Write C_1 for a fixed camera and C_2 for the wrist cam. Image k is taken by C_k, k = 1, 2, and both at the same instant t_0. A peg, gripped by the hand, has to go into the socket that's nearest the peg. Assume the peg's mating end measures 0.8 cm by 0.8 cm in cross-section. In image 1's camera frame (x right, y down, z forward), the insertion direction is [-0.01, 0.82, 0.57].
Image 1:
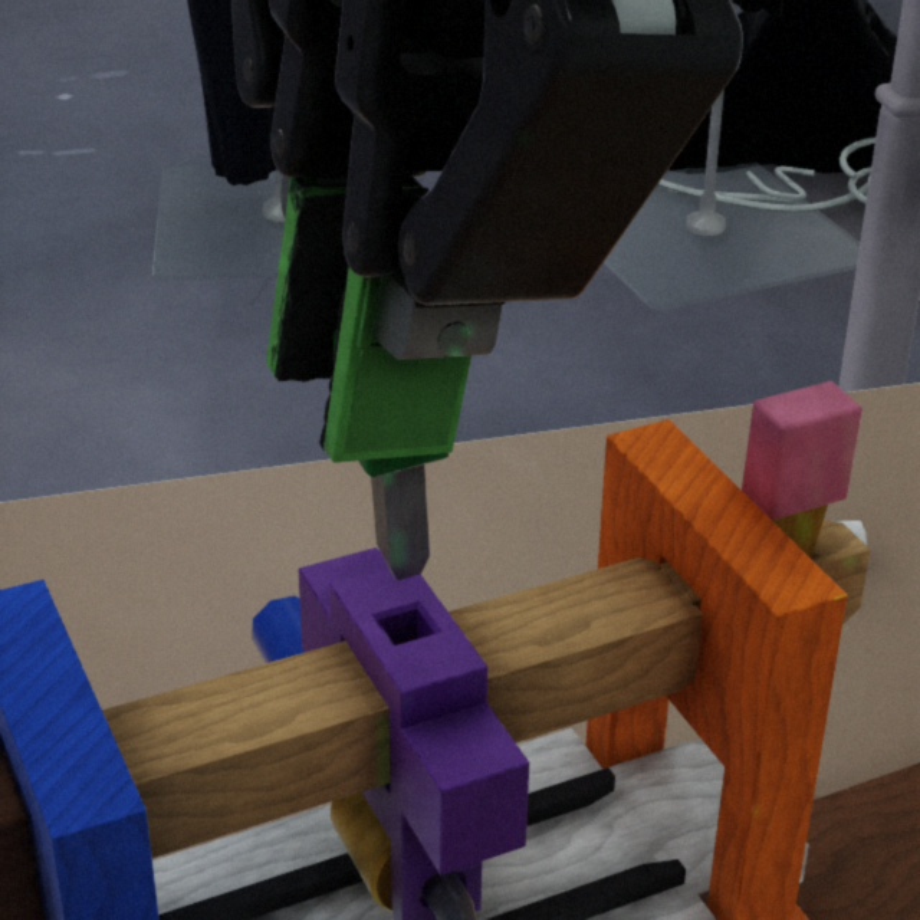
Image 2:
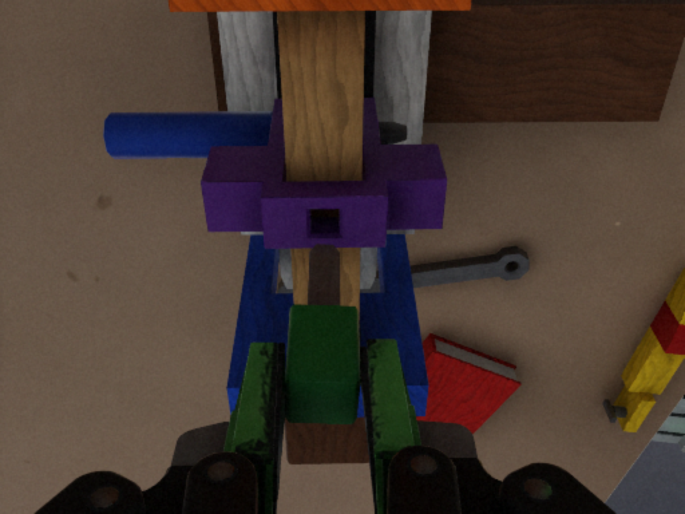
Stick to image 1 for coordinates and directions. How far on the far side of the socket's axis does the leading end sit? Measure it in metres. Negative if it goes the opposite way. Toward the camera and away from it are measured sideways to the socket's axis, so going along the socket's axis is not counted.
0.000

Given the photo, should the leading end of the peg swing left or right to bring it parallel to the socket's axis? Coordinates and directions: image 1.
left

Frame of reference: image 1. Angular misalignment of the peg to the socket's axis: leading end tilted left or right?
right
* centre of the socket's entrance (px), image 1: (406, 623)
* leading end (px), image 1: (404, 570)
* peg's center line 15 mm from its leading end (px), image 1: (400, 507)
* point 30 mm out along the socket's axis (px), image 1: (405, 497)
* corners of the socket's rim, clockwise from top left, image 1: (374, 615), (418, 603), (438, 631), (393, 644)
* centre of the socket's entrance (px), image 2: (324, 223)
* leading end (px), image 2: (324, 250)
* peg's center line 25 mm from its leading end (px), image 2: (323, 315)
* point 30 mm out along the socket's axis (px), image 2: (324, 290)
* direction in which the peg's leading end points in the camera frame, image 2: [-0.01, -0.64, 0.77]
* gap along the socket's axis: 0.013 m
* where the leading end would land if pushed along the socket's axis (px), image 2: (324, 224)
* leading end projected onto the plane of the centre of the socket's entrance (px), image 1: (405, 623)
